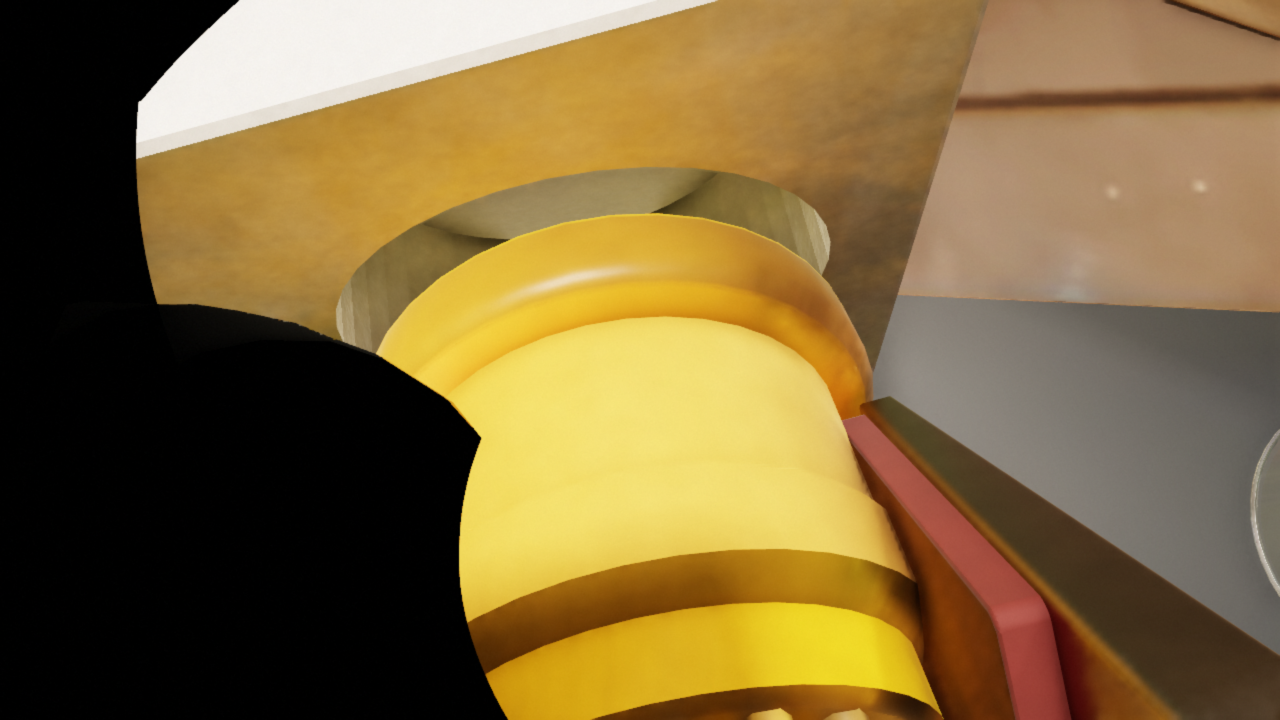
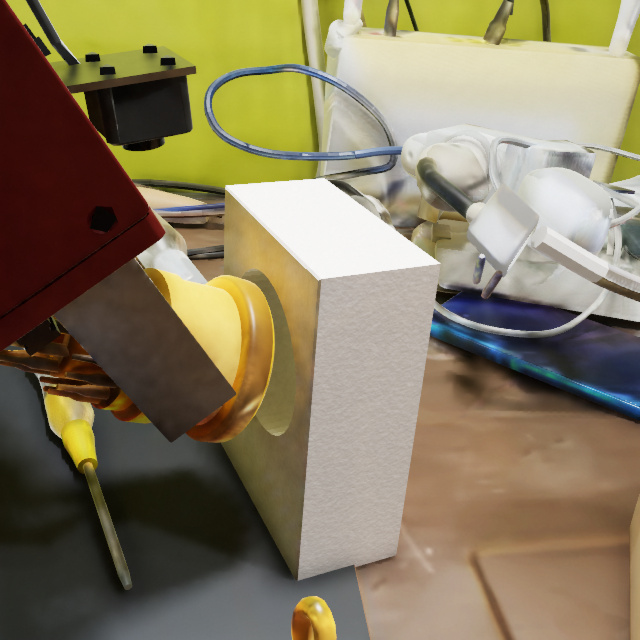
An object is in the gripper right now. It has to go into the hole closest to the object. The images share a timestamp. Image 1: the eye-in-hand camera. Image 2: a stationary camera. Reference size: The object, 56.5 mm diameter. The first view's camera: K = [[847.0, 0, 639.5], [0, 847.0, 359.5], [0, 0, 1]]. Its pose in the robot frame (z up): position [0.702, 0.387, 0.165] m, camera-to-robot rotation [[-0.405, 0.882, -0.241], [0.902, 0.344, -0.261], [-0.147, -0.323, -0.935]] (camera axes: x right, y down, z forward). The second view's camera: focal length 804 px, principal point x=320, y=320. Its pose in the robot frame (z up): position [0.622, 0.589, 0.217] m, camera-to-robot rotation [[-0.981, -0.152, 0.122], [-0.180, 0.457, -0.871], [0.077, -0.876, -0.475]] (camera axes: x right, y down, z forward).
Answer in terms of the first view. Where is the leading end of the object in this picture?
x=615, y=397
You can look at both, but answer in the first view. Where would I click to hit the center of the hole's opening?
x=591, y=308
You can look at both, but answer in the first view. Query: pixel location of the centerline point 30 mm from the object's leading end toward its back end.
x=658, y=636
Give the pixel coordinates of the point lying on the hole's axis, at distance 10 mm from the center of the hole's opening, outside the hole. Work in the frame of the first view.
x=605, y=384
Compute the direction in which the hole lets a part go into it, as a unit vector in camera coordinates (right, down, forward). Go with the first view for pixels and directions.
[-0.18, -0.92, 0.35]
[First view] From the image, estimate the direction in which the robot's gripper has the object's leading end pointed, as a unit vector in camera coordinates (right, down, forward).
[-0.16, -0.72, 0.67]
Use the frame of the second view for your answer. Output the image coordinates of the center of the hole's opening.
x=262, y=352
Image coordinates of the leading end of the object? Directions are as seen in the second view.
x=231, y=360
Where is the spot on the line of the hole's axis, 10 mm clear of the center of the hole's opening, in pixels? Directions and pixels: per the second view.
x=235, y=356
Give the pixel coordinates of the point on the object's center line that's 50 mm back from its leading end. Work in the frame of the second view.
x=92, y=335
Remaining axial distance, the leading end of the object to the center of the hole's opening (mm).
11.5 mm
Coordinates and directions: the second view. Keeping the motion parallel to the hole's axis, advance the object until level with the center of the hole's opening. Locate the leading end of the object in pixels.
x=263, y=355
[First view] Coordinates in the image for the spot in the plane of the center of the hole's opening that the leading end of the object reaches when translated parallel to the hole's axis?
x=598, y=310
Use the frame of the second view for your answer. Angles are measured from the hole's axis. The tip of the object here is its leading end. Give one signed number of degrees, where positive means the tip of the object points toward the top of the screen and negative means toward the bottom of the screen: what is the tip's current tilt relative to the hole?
-16.9
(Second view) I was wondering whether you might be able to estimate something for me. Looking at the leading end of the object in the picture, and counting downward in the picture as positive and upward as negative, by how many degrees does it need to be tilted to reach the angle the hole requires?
-16.9°
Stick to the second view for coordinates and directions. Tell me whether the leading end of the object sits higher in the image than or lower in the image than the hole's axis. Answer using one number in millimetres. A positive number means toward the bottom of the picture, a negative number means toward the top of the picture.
1.2
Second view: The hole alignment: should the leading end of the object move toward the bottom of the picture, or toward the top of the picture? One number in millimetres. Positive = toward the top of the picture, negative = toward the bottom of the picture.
1.2
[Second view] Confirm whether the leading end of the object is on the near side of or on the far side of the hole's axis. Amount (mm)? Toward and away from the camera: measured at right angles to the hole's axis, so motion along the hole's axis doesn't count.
near side, 0.1 mm
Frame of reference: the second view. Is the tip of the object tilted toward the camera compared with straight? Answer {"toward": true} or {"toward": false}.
{"toward": false}
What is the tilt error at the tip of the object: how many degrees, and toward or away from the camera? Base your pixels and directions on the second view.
14.6° away from the camera
